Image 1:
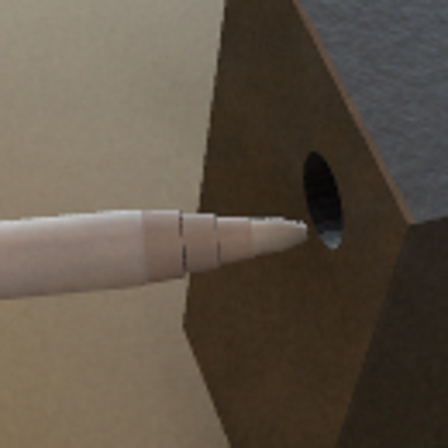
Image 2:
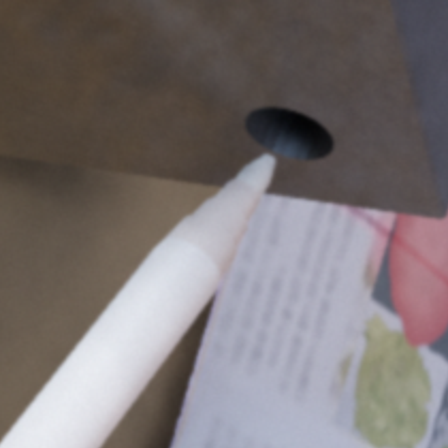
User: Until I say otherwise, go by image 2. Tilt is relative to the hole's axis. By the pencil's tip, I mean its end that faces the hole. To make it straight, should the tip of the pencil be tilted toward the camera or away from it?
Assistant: The tip should be tilted 10° toward the camera.
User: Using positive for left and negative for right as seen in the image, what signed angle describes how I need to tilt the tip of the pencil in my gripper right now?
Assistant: 13°
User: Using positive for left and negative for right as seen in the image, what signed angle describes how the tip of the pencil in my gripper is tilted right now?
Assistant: -13°
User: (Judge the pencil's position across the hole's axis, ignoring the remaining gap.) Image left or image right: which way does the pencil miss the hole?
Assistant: Image left
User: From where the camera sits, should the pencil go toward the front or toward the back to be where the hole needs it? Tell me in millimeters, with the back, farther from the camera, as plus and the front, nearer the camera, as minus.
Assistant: -2.8 mm
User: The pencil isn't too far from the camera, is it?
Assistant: Yes, it is.
